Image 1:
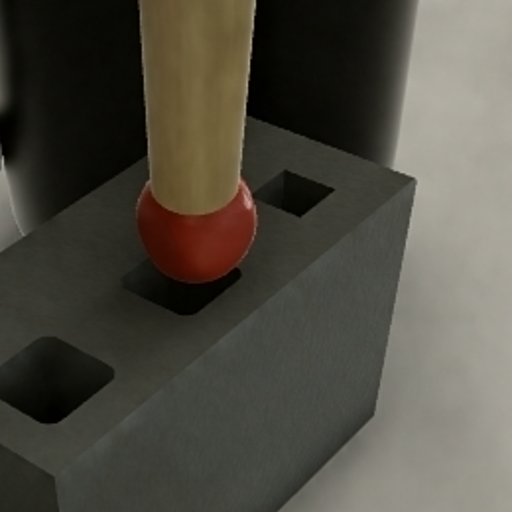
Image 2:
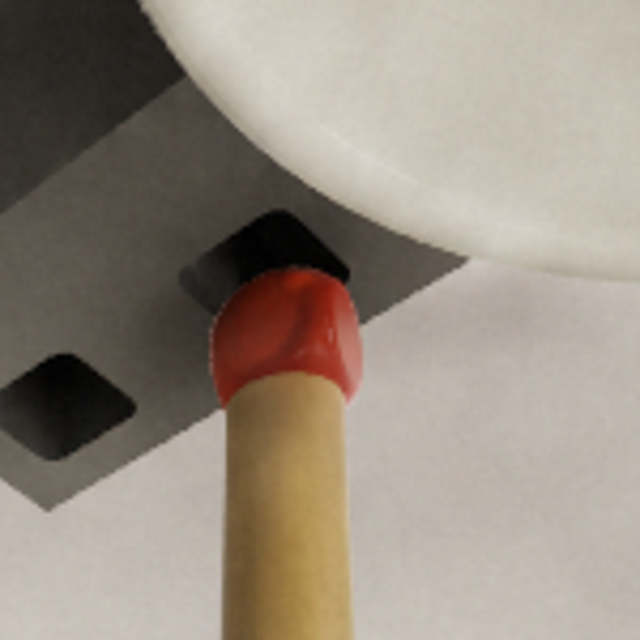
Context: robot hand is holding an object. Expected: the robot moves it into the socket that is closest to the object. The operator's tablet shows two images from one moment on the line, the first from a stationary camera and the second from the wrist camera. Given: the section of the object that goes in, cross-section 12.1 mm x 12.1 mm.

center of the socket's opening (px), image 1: (180, 277)
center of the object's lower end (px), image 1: (195, 259)
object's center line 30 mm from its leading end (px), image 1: (198, 49)
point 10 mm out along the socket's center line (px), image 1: (180, 211)
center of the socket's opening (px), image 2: (263, 277)
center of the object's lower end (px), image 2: (286, 294)
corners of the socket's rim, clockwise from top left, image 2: (169, 277), (281, 202), (358, 277), (247, 346)
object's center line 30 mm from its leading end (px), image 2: (288, 580)
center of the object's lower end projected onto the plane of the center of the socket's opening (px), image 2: (285, 274)
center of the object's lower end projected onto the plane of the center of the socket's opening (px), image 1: (195, 274)
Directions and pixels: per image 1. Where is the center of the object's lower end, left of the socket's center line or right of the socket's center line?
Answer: right
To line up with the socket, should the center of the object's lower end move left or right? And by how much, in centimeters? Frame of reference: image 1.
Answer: left, 0.19 cm
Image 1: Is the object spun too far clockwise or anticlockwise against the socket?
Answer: clockwise
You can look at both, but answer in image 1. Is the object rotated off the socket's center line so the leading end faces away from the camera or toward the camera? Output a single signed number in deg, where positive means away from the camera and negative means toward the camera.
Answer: 9
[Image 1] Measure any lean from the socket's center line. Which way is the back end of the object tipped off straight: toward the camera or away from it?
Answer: The back end is tipped toward the camera.
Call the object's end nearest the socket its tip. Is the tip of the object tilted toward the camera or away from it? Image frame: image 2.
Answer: toward
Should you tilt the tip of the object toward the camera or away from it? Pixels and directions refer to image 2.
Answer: away
